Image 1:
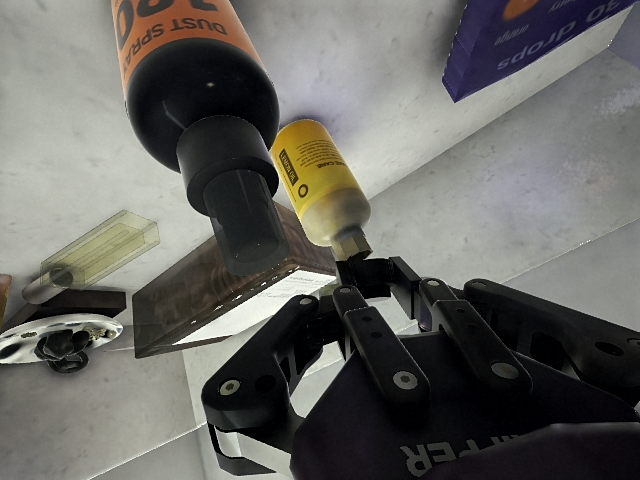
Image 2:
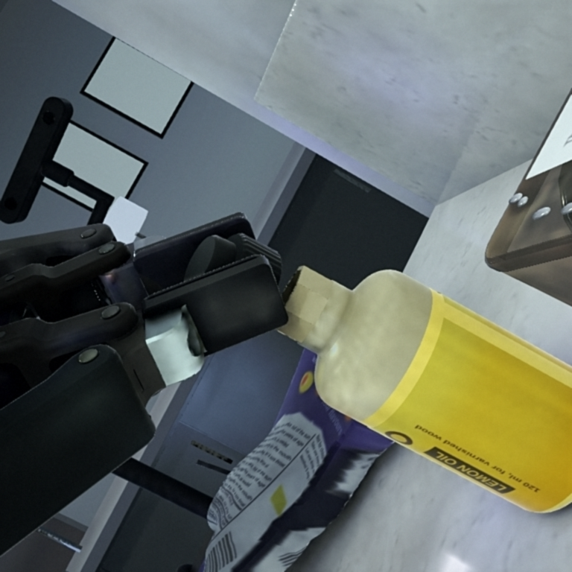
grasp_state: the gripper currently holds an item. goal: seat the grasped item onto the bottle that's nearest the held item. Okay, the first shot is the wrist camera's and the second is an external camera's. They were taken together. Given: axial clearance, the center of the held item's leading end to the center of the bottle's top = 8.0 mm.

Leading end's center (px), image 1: (368, 265)
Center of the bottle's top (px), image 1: (357, 258)
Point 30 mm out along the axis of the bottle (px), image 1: (380, 302)
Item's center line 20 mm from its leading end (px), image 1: (374, 299)
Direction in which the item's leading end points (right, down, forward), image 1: [-0.10, -0.93, 0.36]
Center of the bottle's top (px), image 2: (285, 296)
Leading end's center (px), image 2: (256, 291)
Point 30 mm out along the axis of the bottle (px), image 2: (197, 248)
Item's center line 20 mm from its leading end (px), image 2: (200, 263)
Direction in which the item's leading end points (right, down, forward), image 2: [0.81, 0.41, 0.42]
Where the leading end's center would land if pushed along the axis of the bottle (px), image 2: (279, 303)
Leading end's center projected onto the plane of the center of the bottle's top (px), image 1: (362, 253)
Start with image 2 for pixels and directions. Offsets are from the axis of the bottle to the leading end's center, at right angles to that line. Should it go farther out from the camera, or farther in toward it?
Farther in toward the camera, 4 mm.
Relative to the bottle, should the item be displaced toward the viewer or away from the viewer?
Toward the viewer
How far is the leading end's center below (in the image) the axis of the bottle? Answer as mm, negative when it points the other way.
3
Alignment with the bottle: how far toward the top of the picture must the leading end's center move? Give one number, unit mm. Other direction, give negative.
3
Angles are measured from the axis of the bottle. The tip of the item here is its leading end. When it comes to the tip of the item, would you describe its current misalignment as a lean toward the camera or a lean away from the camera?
Away
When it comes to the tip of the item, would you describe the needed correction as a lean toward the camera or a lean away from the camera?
Toward
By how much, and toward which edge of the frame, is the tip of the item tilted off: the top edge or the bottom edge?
1.6° toward the top edge
